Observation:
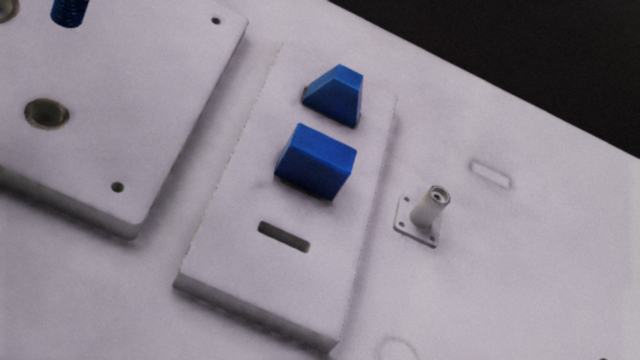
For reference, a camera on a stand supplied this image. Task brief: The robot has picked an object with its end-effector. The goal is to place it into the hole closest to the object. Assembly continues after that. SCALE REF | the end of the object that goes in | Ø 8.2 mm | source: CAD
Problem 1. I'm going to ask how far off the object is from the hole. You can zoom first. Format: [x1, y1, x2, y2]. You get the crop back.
[0, 0, 210, 210]
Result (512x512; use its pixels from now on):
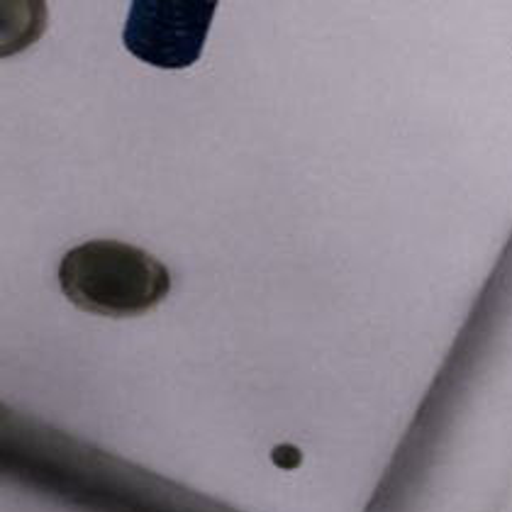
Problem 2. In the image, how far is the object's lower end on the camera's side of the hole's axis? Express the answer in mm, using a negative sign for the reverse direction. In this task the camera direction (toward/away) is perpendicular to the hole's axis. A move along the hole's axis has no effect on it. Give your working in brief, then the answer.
Leading end at [161, 43], hole at [114, 278]
Gap along the axis ≈ 36.5 mm
Pushed straight in, it lands at [118, 267]
Its miss has a component of 11.1 px farther from the camera
Scale that way ≈ 6.06 px/mm
Offset = 11.1 / 6.06 = 1.8 mm
So: -1.8
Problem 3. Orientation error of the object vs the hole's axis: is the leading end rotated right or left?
Left
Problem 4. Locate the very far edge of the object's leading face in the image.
[165, 20]
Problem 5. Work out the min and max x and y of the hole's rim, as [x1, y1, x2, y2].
[73, 249, 154, 307]
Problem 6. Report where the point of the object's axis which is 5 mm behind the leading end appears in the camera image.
[172, 8]
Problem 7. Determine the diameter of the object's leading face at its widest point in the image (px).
81
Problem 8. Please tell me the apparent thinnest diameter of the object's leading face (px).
48
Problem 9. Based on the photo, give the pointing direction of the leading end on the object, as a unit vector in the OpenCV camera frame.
[-0.46, 0.60, 0.65]
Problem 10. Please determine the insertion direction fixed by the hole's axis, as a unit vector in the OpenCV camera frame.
[-0.38, 0.60, 0.70]
